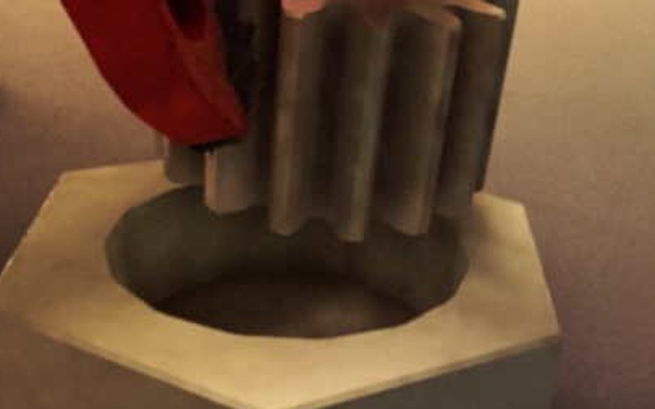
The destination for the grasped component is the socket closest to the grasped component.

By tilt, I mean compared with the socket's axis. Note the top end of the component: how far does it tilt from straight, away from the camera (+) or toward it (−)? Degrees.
-3°
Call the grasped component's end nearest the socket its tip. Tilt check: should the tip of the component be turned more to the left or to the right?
right
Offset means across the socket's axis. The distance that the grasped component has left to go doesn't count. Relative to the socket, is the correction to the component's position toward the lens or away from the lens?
Toward the lens
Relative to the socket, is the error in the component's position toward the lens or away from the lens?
Away from the lens
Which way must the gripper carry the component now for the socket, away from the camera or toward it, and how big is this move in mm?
Toward the camera, 14.6 mm.
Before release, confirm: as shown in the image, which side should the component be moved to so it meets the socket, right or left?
Left
